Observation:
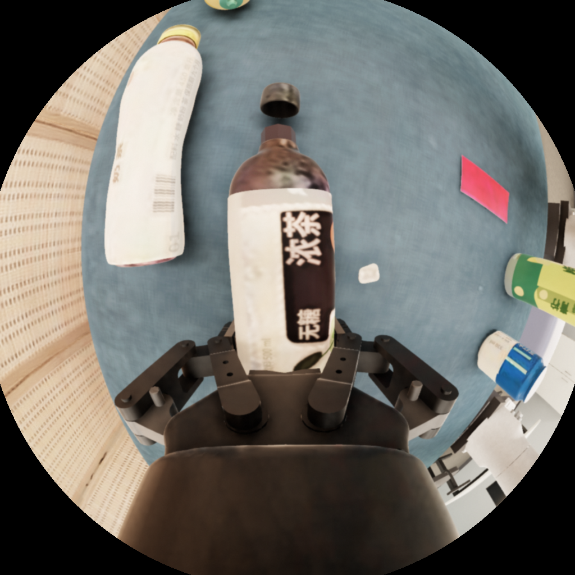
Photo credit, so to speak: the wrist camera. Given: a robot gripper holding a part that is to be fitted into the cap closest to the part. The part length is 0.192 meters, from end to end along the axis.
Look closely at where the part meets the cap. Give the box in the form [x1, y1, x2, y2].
[170, 60, 360, 250]
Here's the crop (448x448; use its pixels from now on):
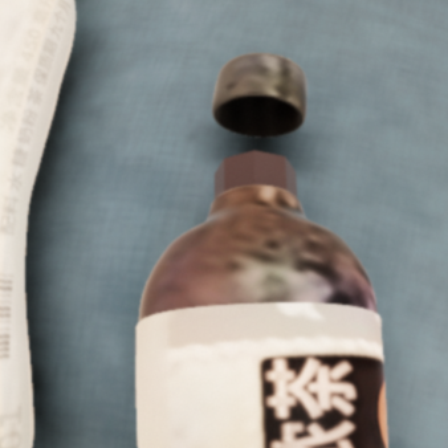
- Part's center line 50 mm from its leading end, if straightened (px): (242, 332)
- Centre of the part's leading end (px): (255, 172)
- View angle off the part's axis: 56 degrees
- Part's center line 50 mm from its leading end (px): (259, 328)
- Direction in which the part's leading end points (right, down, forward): [-0.03, -0.99, -0.15]
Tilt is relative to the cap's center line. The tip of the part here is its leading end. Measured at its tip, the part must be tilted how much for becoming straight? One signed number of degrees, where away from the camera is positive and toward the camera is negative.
-7°
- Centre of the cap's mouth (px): (258, 117)
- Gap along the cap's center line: 20.8 mm
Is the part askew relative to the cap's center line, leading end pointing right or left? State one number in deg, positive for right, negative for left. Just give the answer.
-5
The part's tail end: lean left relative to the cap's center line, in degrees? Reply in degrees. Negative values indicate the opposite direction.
-5
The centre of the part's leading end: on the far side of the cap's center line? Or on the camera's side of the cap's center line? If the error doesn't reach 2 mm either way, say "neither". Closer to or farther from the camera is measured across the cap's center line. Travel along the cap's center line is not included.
neither
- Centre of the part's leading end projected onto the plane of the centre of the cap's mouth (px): (260, 116)
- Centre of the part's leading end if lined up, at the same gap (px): (253, 172)
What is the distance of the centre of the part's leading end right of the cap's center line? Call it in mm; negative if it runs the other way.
0.5
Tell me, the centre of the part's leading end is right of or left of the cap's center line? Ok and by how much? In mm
Right, 0.5 mm
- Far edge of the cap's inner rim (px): (256, 135)
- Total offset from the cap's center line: 0.7 mm
